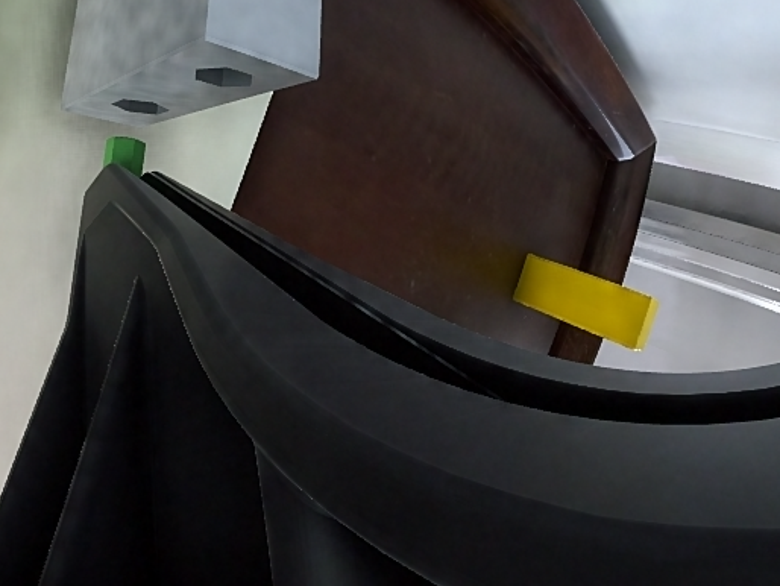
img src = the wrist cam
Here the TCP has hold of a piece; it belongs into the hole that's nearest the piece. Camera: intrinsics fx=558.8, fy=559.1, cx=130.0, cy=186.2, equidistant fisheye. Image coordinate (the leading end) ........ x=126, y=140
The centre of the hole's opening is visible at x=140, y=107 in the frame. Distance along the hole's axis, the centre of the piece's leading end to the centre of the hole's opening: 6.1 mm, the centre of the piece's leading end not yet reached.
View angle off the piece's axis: 79 deg
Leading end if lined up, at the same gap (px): x=136, y=138
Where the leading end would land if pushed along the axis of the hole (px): x=130, y=110

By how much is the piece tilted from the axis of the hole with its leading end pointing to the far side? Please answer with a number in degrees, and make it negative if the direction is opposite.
1

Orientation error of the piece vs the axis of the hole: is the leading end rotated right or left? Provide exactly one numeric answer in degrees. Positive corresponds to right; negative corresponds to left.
0

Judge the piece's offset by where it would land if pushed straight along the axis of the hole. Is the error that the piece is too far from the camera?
Yes
